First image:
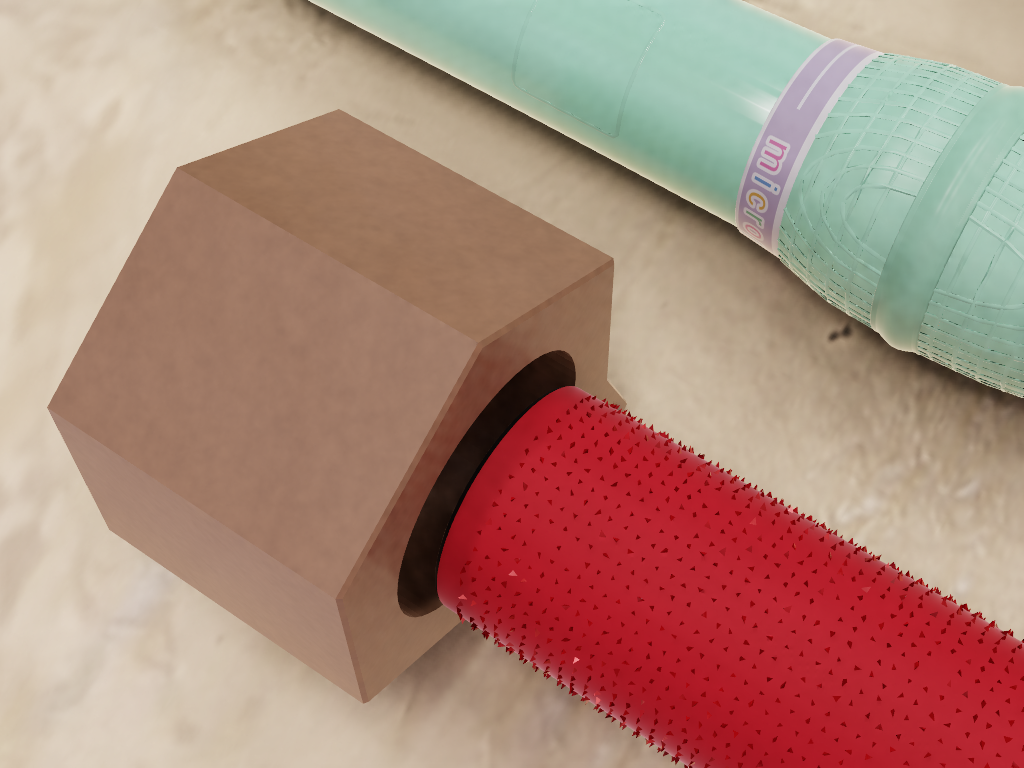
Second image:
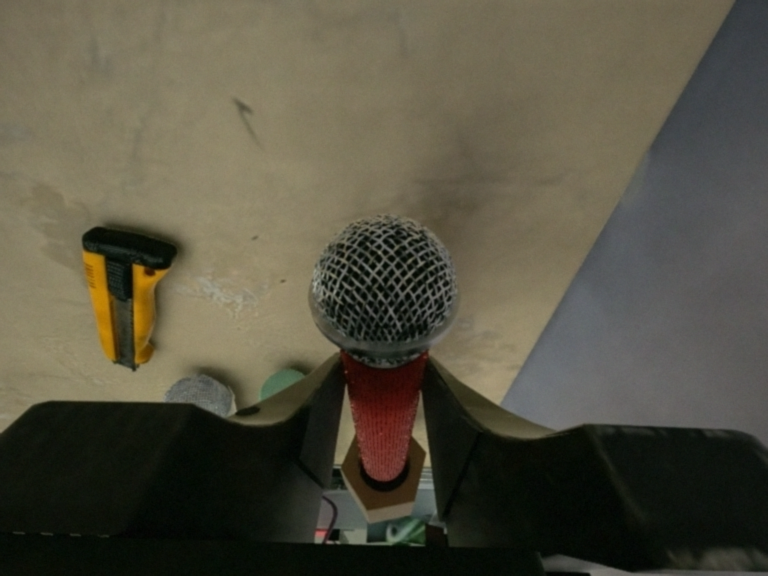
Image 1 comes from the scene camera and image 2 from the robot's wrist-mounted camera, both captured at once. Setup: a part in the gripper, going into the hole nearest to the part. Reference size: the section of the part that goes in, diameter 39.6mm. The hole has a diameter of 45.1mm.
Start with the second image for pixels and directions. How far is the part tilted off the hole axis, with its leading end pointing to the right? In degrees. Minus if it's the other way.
-0.2

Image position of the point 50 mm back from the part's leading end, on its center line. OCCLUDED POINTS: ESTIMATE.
(383, 436)

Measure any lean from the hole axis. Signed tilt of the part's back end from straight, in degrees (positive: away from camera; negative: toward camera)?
-2.8°

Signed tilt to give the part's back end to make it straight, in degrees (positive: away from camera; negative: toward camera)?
+2.8°

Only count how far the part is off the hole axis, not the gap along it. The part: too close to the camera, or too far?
Too far

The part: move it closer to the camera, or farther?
Closer

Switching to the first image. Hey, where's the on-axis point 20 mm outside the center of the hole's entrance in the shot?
(604, 554)

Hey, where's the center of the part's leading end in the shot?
(509, 495)

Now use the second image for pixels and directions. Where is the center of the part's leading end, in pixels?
(383, 455)

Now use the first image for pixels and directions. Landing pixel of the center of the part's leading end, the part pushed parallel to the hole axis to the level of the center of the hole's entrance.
(496, 486)

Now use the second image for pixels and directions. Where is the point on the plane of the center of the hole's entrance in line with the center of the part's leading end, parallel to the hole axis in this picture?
(383, 456)

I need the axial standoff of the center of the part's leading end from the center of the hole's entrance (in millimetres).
2.4 mm

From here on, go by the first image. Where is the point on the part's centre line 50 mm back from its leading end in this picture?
(803, 675)

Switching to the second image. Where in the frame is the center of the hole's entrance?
(384, 460)

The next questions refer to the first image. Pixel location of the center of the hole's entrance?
(490, 485)

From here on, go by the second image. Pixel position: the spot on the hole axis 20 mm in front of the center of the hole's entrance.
(384, 452)

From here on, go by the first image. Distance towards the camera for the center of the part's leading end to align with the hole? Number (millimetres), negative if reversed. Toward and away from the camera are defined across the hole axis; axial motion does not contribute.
3.0

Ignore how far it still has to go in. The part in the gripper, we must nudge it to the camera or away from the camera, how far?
To the camera, 3.0 mm.
